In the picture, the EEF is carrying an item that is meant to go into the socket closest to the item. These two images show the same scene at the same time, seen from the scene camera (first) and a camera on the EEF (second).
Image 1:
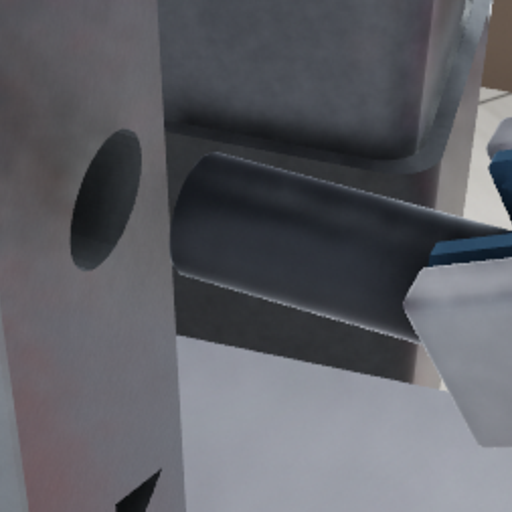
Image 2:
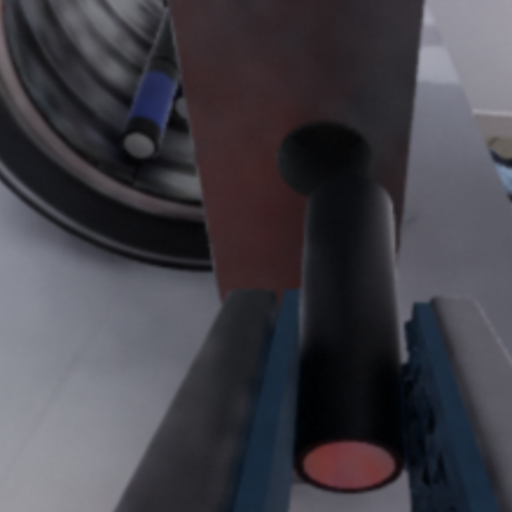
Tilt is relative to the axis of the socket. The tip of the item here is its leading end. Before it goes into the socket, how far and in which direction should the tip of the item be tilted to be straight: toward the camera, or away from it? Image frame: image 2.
2° toward the camera
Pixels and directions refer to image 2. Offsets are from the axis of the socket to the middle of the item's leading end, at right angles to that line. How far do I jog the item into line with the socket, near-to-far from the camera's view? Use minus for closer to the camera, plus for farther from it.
-2.2 mm
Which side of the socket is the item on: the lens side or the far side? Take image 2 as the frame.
the far side
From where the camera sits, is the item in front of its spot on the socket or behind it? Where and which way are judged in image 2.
behind
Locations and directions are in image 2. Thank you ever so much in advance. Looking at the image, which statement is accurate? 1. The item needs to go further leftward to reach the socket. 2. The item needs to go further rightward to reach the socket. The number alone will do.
1
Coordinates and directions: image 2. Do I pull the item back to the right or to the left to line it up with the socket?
left
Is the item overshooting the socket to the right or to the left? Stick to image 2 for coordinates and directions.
right
